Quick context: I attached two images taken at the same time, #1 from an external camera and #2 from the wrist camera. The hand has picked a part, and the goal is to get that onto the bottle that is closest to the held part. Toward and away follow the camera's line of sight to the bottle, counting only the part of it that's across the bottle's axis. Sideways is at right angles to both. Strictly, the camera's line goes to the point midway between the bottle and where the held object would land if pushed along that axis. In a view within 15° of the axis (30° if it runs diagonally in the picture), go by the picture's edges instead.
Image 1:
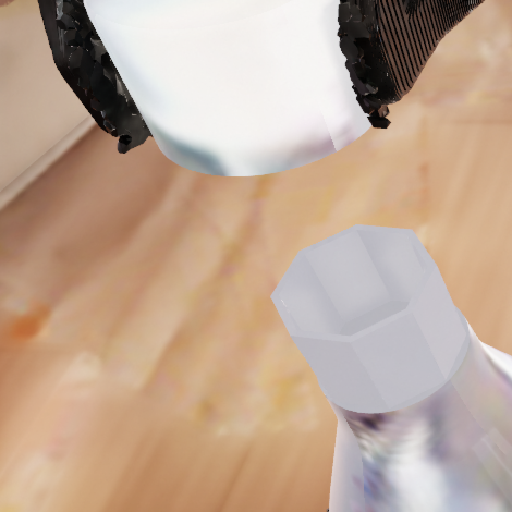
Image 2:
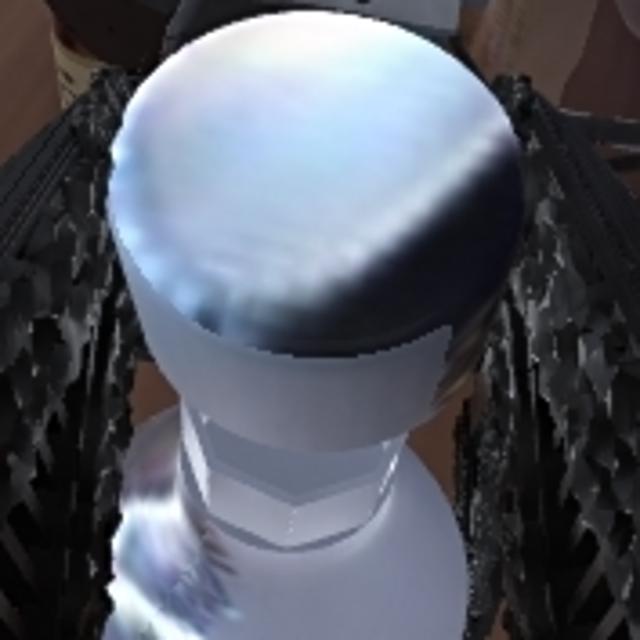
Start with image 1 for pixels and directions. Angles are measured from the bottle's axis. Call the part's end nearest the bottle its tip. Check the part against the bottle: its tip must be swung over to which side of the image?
Right
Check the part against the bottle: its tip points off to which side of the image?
Left
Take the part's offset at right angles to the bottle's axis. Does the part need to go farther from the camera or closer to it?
Closer to the camera, by 3.1 mm.
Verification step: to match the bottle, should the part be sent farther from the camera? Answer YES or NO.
NO
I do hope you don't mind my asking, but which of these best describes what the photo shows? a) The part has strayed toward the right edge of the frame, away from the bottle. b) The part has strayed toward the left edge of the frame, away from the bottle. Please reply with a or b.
a
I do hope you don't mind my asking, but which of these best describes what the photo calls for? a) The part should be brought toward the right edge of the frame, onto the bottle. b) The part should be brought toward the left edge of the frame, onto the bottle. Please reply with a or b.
b
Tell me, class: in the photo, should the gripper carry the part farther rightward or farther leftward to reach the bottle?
It should carry it farther leftward.
